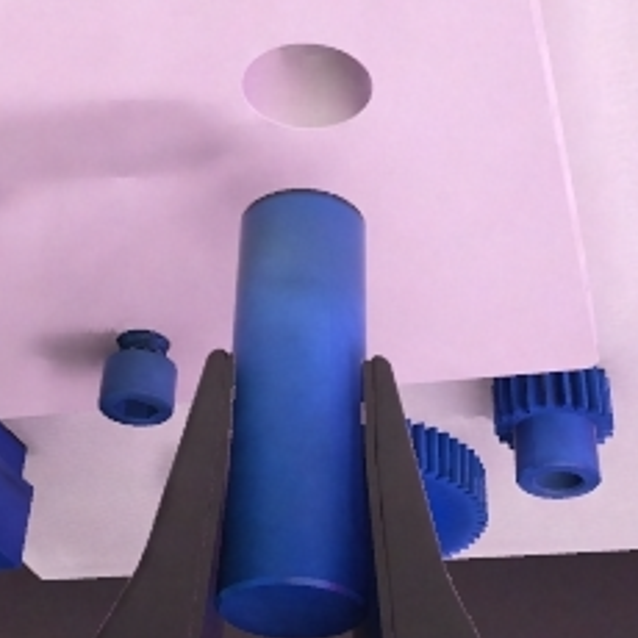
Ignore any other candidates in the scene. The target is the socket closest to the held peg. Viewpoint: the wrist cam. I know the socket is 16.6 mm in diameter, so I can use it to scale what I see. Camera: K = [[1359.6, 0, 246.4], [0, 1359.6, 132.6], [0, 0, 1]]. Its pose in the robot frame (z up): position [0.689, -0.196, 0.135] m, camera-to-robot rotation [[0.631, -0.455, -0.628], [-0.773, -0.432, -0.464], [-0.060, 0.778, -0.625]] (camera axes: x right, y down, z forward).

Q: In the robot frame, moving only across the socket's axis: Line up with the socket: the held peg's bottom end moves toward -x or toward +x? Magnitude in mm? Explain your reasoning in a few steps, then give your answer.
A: Move to the right ≈ -0.2 mm, along [0.64, -0.77, 0.00]
Move further from the camera ≈ -7.1 mm, along [-0.77, -0.64, 0.00]
x: -0.2 × 0.64 + -7.1 × -0.77 = 5.3 mm
Answer: +x, 5.3 mm
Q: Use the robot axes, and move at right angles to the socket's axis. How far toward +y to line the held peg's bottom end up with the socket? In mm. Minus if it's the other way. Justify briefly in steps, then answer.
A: Move to the right ≈ -0.2 mm, along [0.64, -0.77, 0.00]
Move further from the camera ≈ -7.1 mm, along [-0.77, -0.64, 0.00]
y: -0.2 × -0.77 + -7.1 × -0.64 = 4.7 mm
Answer: 4.7
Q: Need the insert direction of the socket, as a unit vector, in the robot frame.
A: [0.00, 0.00, -1.00]
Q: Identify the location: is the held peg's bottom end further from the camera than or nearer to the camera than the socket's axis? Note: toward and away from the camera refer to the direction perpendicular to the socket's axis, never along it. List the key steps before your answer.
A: Leading end at (302, 224), socket at (306, 88)
Gap along the axis ≈ 16.6 mm
Pushed straight in, it lands at (307, 123)
Its miss has a component of 34.6 px further from the camera
Scale that way ≈ 4.85 px/mm
Offset = 34.6 / 4.85 = 7.1 mm
Answer: further
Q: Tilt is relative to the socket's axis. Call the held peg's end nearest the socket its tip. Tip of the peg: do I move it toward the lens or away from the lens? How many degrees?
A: Toward the lens, 2°
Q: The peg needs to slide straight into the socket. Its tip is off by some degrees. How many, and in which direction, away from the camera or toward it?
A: 2 degrees, away from the camera.
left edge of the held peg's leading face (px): (240, 222)
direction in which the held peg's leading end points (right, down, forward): [0.05, -0.76, 0.65]
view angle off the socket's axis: 49°
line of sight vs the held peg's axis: 53°
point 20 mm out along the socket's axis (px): (301, 213)
